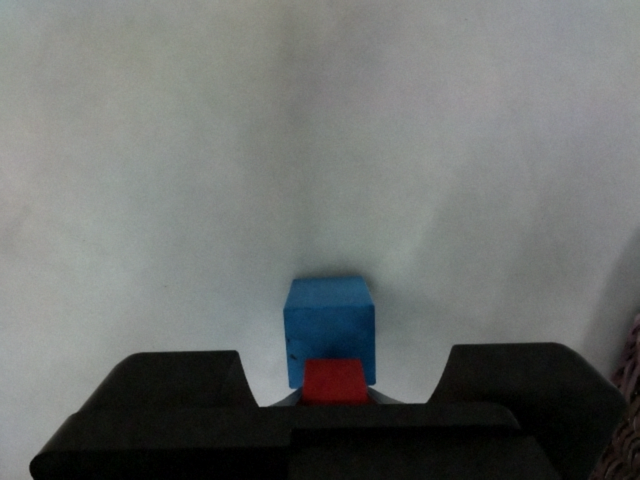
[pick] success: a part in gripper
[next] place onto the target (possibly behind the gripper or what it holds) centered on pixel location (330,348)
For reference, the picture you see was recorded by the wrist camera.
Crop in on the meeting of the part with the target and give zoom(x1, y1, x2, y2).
zoom(170, 200, 430, 460)
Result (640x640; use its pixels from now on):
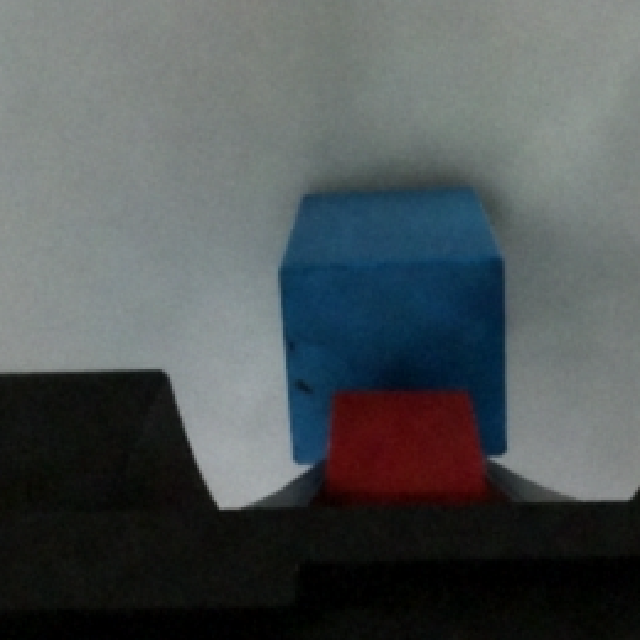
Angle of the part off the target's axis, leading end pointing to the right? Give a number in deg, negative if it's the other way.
0
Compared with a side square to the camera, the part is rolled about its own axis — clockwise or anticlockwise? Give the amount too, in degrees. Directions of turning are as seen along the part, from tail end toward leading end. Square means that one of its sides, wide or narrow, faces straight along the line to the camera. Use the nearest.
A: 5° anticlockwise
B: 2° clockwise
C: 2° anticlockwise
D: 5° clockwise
B
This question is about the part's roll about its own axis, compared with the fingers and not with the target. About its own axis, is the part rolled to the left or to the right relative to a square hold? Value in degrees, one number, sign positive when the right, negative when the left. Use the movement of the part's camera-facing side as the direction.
+1
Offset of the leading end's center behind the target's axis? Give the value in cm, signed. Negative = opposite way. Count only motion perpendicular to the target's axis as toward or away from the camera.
+1.40
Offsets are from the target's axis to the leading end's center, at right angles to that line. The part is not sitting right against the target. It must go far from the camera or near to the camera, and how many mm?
Near to the camera, by 14.0 mm.
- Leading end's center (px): (401, 450)
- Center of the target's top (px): (395, 366)
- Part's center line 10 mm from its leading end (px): (402, 485)
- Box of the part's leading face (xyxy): [332, 389, 469, 509]
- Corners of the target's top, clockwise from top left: (275, 267), (505, 257), (508, 459), (292, 468)
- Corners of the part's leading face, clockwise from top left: (332, 389), (469, 389), (467, 509), (336, 509)
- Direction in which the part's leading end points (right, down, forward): [0.01, -0.23, 0.97]
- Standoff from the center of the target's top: 0.97 cm
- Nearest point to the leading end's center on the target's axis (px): (396, 391)
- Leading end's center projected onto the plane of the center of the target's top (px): (400, 422)
